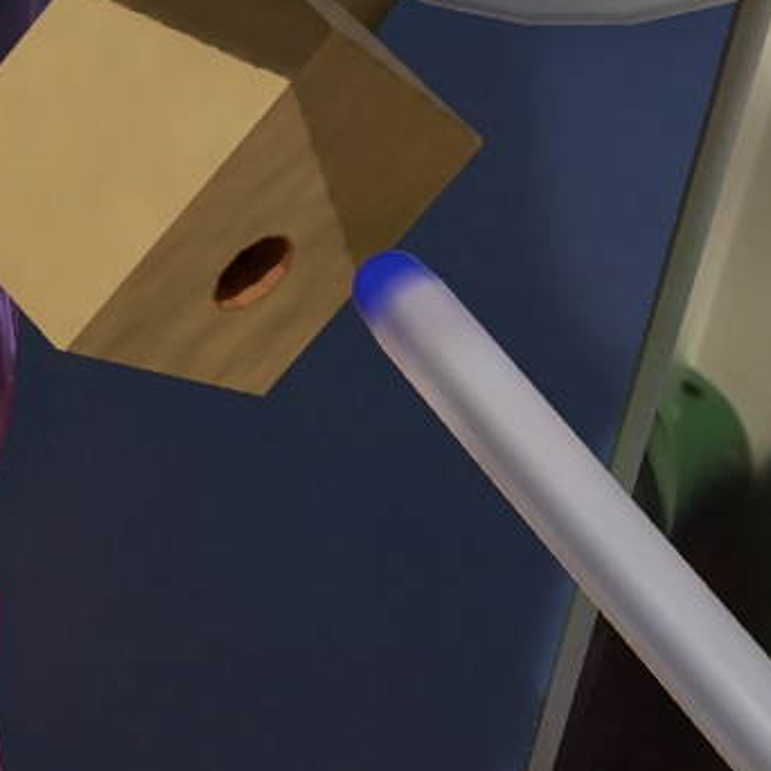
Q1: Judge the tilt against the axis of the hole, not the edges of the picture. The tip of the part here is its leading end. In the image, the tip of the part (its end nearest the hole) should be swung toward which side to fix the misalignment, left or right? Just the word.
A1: left
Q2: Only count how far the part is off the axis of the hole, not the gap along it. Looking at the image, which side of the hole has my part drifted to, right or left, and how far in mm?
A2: Right, 8.9 mm
